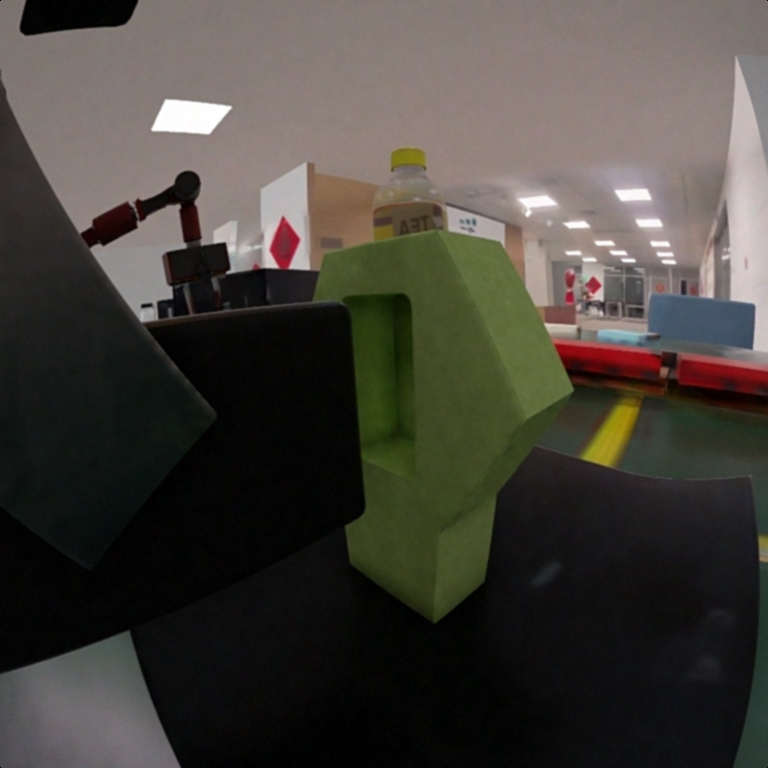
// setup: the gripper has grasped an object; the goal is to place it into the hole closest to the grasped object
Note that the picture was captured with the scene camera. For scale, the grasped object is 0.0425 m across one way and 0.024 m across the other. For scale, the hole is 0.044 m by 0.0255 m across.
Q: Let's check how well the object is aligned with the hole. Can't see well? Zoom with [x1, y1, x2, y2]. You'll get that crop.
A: [130, 240, 520, 630]
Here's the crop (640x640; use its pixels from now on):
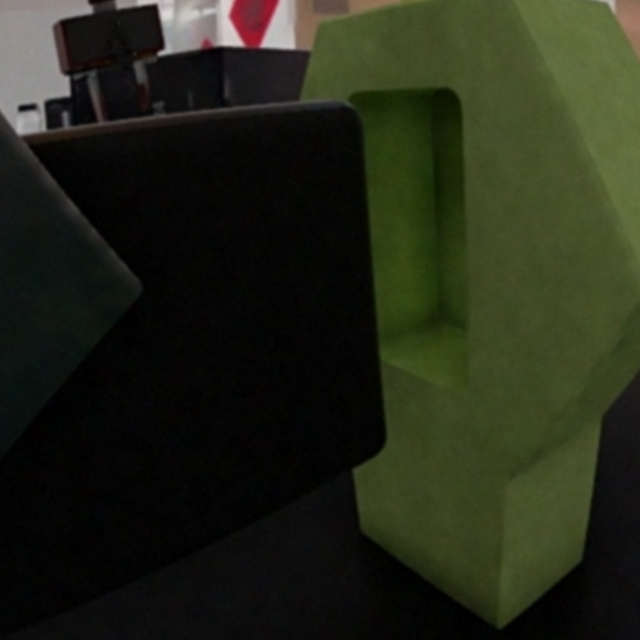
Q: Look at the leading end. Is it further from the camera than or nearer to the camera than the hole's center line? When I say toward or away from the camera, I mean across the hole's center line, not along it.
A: Nearer
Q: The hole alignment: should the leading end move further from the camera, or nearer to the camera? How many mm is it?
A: Further, 5 mm
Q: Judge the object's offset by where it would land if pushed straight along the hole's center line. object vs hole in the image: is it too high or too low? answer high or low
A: low
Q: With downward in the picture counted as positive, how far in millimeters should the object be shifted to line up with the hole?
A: -2 mm
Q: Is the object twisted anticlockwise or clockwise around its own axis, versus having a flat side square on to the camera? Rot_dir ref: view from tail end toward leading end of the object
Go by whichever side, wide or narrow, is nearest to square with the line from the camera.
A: Clockwise
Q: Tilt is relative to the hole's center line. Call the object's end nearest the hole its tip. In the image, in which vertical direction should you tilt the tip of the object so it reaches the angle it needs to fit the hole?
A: Down
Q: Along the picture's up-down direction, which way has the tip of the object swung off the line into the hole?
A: Upward
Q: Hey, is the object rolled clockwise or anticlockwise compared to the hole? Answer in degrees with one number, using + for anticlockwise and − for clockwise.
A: 0.8
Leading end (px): (319, 274)
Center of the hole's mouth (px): (403, 239)
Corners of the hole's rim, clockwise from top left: (344, 92), (461, 85), (469, 399), (362, 350)
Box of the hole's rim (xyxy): [344, 85, 469, 399]
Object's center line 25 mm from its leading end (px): (132, 331)
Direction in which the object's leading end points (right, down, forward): [0.68, -0.20, 0.70]
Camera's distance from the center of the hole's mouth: 9.1 cm
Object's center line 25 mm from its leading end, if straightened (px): (126, 325)
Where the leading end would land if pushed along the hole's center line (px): (426, 245)
